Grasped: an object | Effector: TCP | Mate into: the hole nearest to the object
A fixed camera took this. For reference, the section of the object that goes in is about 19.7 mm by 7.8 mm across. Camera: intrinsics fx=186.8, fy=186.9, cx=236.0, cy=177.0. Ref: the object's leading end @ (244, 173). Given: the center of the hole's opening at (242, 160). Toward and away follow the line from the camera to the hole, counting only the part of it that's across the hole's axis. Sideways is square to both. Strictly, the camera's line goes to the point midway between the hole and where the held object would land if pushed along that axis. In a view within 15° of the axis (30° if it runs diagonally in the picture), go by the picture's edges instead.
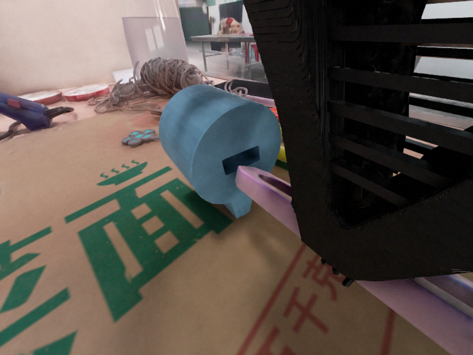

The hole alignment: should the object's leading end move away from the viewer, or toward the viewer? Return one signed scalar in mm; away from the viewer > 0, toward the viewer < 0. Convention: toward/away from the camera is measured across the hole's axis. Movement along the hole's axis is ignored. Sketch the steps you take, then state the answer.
Leading end at (244, 173), hole at (242, 160)
Gap along the axis ≈ 3.7 mm
Pushed straight in, it lands at (239, 169)
Its miss has a component of 3.8 px away from the viewer
Scale that way ≈ 1.49 px/mm
Offset = 3.8 / 1.49 = 2.6 mm
So: -2.6

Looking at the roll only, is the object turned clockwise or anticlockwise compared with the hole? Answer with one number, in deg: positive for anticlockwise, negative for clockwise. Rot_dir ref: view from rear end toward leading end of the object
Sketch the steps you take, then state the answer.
Across its leading end, its midline runs from (241, 181) to (247, 165)
Matched to the hole, that would run from (245, 180) to (243, 166)
So it's rolled about 29° clockwise
So: -29

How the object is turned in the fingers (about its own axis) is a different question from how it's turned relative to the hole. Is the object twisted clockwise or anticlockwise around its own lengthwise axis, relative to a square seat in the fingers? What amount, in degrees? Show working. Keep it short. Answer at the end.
Across its leading end, its midline runs from (241, 181) to (247, 165)
Square in the fingers, that would run from (244, 181) to (244, 166)
So it's rolled about 20° clockwise
So: 20° clockwise

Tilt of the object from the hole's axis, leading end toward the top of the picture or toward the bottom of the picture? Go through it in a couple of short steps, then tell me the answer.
Leading end at (244, 173)
50 mm back along its center line: (366, 249)
If it were straight, that would be at (356, 264)
The difference has a component of 17.6 px toward the top of the picture
At about 3.85 px/mm, that's 17.6 / 3.85 = 4.6 mm
Its rear end leans asin(4.6 / 50) = 5° that way, so its leading end points toward the bottom of the picture
So: down

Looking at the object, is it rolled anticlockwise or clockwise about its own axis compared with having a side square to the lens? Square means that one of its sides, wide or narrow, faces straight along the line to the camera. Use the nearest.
anticlockwise

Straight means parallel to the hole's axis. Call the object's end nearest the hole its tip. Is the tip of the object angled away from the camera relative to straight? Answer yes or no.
yes

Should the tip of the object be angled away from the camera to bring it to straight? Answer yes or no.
no
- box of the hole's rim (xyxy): [222, 146, 259, 174]
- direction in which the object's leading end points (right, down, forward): [-0.59, -0.40, 0.70]
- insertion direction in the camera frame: [-0.57, -0.50, 0.65]
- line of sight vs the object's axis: 47°
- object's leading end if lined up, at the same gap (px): (247, 164)
